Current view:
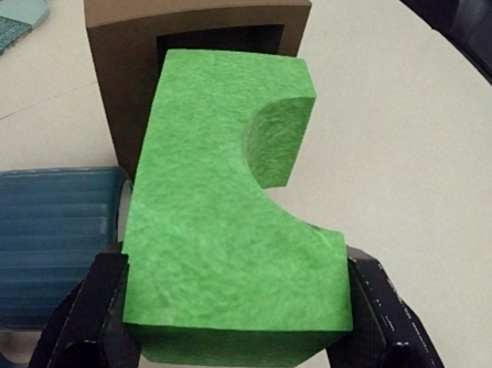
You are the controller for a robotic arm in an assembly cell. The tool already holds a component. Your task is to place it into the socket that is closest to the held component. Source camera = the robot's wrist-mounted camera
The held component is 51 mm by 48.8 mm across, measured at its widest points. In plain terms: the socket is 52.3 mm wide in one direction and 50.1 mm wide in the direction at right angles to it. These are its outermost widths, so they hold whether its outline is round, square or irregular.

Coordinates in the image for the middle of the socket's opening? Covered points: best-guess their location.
(218, 75)

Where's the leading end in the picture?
(232, 101)

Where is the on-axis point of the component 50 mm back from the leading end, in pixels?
(230, 199)

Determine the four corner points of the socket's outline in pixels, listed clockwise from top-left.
(156, 36), (284, 24), (264, 106), (162, 124)

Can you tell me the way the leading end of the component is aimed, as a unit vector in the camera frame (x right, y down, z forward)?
[0.02, -0.88, 0.47]

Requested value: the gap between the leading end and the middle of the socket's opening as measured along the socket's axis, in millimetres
17.2 mm

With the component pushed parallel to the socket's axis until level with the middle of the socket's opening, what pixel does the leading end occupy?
(219, 76)

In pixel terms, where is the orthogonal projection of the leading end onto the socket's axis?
(231, 100)

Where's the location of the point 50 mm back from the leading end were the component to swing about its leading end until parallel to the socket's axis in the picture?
(279, 203)

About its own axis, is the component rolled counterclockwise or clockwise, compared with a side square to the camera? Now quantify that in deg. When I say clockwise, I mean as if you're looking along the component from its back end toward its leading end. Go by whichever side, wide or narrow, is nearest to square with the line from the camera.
clockwise, 3.8°

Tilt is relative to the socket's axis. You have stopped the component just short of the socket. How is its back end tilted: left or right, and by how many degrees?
Left, 15.9°

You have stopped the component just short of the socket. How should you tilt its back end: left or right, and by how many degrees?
Right, 15.9°

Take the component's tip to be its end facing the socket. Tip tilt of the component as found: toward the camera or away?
As found, the tip is tilted 13.4° away from the camera.

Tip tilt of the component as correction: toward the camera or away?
As correction, the tip should be tilted 13.4° toward the camera.
